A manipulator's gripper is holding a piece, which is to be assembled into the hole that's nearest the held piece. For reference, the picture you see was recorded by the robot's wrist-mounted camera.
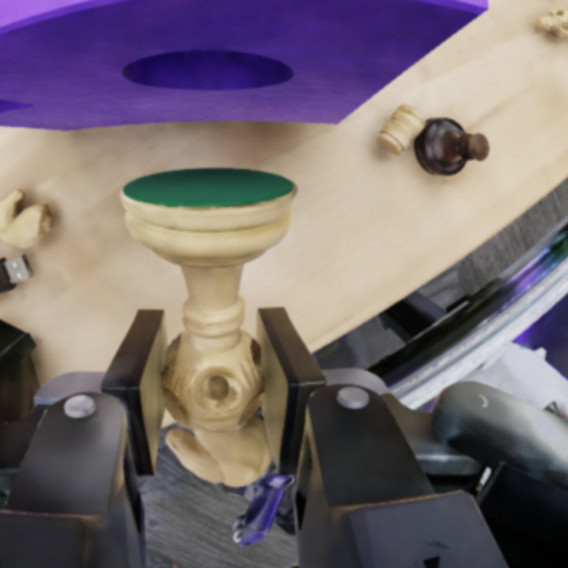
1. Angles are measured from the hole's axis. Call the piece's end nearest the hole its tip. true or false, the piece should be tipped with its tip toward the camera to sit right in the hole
false
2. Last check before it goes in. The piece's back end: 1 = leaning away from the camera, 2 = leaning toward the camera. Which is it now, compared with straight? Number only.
1
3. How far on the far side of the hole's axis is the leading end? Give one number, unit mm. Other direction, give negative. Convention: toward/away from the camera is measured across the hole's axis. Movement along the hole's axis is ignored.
-4.9
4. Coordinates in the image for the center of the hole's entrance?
[207, 74]
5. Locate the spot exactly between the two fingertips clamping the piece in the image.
[213, 345]
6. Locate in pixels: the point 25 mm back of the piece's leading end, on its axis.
[211, 304]
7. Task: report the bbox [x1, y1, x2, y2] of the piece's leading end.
[120, 167, 297, 203]
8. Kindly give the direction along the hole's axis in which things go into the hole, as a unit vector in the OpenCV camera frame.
[0.02, -0.96, -0.27]
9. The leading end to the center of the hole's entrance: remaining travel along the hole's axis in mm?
20.5 mm
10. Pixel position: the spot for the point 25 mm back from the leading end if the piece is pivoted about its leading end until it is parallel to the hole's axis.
[208, 313]
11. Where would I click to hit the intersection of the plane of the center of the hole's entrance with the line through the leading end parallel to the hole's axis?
[210, 68]
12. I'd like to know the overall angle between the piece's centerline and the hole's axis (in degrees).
9°
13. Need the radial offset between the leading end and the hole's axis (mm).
4.9 mm
